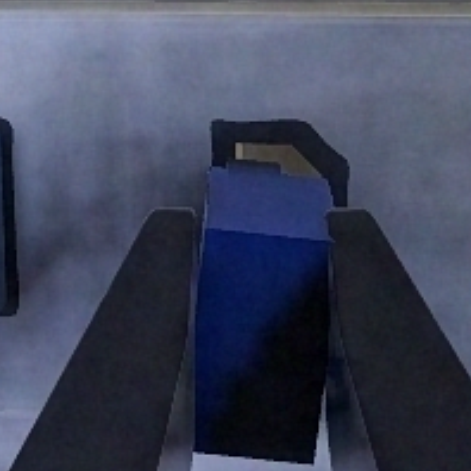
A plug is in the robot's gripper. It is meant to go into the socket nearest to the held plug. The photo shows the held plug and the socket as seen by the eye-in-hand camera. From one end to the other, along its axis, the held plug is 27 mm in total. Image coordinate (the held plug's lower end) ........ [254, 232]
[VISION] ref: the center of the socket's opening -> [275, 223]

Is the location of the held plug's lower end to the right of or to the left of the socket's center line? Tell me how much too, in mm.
Left, 2.3 mm

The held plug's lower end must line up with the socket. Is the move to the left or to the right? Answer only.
Right

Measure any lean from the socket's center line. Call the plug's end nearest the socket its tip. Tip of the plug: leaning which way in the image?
Left

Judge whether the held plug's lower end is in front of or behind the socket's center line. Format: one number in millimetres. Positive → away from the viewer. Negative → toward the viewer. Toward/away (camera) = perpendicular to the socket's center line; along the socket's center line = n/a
0.3

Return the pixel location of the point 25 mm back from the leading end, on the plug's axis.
[259, 339]

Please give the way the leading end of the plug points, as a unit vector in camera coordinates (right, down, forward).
[0.01, -0.16, 0.99]

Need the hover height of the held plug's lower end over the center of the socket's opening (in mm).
2.8 mm

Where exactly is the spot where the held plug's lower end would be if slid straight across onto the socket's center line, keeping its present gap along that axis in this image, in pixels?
[274, 232]

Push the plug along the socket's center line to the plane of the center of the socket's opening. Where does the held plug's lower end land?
[255, 223]
